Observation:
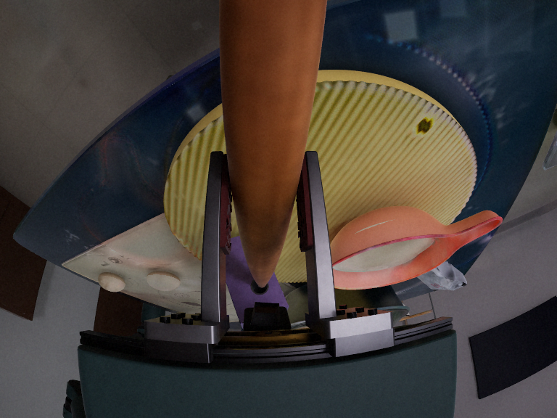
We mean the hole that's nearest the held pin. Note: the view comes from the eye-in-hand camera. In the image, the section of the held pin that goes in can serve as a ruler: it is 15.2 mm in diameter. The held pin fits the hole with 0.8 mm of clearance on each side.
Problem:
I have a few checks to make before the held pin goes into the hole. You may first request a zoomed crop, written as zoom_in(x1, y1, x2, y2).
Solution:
zoom_in(220, 230, 320, 330)
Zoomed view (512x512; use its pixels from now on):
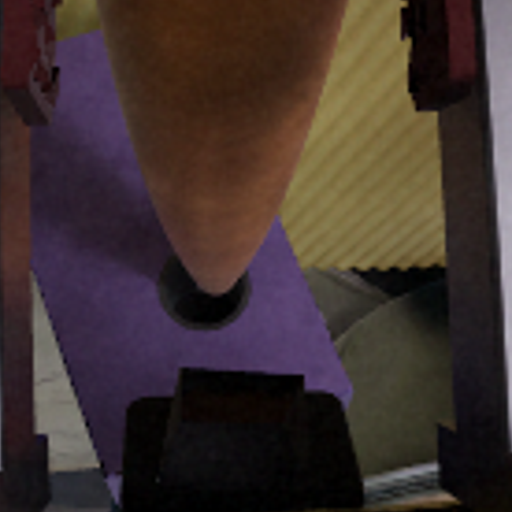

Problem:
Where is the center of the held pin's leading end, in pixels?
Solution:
[215, 277]

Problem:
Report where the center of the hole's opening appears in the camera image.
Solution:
[204, 287]

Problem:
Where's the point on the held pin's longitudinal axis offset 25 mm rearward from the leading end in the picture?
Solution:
[216, 245]

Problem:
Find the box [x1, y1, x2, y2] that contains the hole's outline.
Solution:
[164, 250, 243, 324]

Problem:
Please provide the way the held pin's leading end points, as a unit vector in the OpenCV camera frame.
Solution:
[-0.07, 0.51, 0.85]

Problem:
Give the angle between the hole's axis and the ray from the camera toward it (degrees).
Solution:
18.0

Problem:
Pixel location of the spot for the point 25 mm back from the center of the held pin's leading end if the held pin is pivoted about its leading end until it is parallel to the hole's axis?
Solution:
[215, 235]

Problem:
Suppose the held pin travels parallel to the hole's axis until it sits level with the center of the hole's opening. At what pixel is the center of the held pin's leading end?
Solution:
[215, 291]

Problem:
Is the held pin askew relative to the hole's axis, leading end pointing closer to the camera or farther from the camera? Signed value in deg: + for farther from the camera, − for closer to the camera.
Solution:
+4.5

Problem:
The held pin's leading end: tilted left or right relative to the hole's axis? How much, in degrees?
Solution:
0.3° left

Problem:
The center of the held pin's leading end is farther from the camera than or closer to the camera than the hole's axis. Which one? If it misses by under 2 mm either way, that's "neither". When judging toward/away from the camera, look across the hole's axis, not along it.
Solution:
neither
